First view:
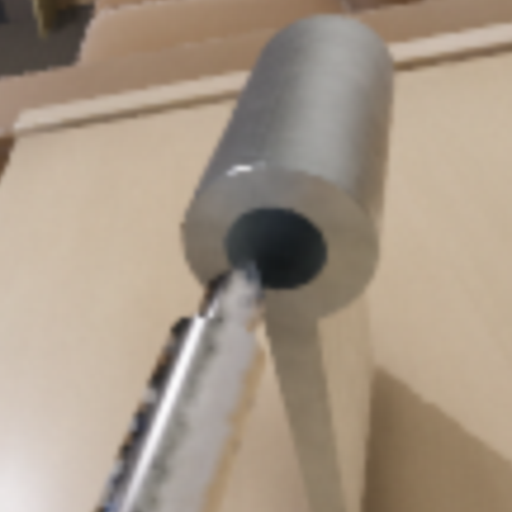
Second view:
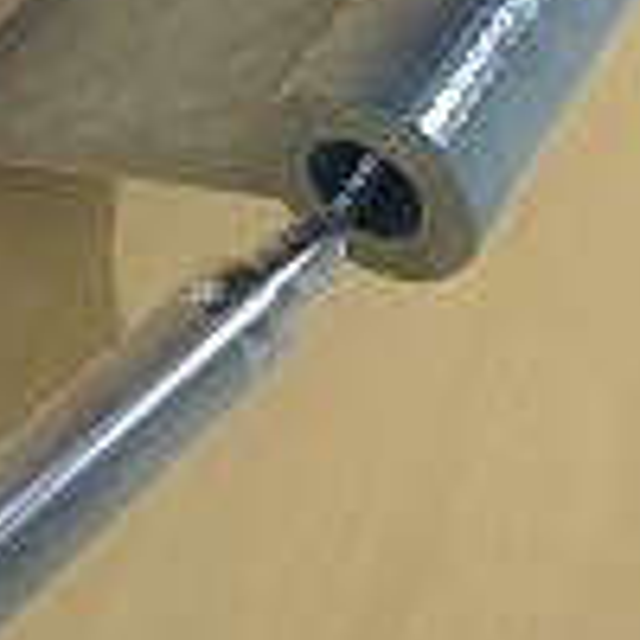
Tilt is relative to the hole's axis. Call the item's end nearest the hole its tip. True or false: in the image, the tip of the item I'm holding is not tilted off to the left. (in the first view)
True

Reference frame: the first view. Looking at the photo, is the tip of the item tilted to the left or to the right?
To the right.

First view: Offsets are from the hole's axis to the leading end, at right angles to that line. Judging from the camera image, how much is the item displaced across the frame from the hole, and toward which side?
2.2 mm toward the left

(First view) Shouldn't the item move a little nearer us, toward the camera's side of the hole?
No

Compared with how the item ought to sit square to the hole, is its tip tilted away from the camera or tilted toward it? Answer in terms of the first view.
Toward it

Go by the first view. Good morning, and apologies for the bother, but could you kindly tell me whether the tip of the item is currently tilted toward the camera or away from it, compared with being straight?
Toward

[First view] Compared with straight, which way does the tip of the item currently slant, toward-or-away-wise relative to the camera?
Toward the camera
